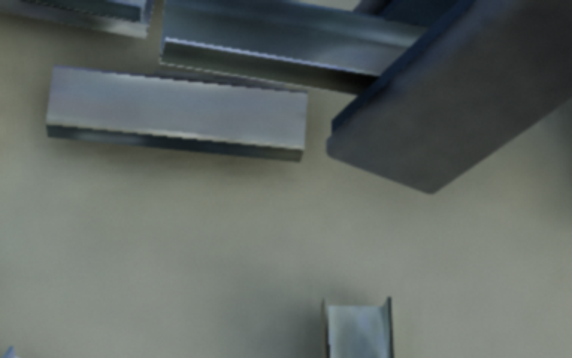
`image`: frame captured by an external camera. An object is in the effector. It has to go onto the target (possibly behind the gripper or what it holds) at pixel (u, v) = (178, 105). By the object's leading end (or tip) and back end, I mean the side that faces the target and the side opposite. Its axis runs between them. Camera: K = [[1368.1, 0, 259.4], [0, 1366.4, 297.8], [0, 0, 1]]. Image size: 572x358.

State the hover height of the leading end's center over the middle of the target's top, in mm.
34.4 mm

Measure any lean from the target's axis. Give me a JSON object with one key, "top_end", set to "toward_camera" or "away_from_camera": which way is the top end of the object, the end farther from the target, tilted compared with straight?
{"top_end": "away_from_camera"}

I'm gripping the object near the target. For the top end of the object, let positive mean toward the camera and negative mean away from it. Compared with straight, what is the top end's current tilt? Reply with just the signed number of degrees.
-11

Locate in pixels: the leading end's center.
(312, 60)

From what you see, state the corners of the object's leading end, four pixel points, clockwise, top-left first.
(163, 5), (456, 55), (459, 114), (159, 65)

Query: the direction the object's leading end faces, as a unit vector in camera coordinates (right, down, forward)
[-0.22, 0.48, 0.85]

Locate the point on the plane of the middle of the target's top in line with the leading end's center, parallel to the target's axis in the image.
(289, 150)

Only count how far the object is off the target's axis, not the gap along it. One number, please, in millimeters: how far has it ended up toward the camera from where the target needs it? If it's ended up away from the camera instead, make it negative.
+5.4 mm

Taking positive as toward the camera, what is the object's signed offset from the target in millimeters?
+5.4 mm

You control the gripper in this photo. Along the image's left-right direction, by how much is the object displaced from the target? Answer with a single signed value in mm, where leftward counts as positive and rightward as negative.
-22.0 mm

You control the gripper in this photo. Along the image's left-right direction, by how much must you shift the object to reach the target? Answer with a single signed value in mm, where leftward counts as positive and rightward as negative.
+22.0 mm

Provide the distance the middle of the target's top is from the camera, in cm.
26.2 cm

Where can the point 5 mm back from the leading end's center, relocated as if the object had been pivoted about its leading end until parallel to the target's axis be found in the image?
(316, 44)

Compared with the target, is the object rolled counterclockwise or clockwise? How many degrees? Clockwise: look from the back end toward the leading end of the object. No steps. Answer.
counterclockwise, 1 deg

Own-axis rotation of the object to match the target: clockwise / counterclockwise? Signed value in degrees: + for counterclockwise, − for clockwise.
-1
